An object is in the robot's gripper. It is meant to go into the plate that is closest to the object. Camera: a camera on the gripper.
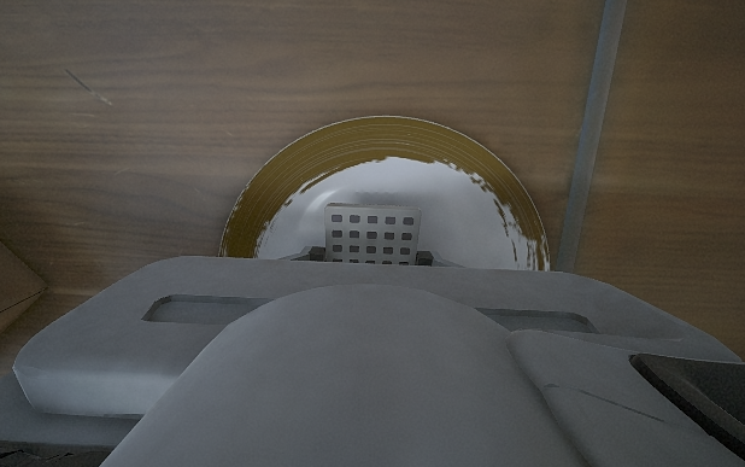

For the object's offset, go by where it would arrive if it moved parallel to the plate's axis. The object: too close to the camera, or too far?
Too close
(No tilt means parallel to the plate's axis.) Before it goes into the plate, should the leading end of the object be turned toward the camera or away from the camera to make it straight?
away
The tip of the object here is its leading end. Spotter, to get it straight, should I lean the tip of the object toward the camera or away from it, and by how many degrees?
Away from the camera, 13°
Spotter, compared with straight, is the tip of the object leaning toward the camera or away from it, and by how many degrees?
Toward the camera, 13°
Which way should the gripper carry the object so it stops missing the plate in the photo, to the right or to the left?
It should carry it to the right.
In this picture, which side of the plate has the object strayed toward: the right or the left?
It has strayed toward the left.
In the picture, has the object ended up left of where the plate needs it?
Yes
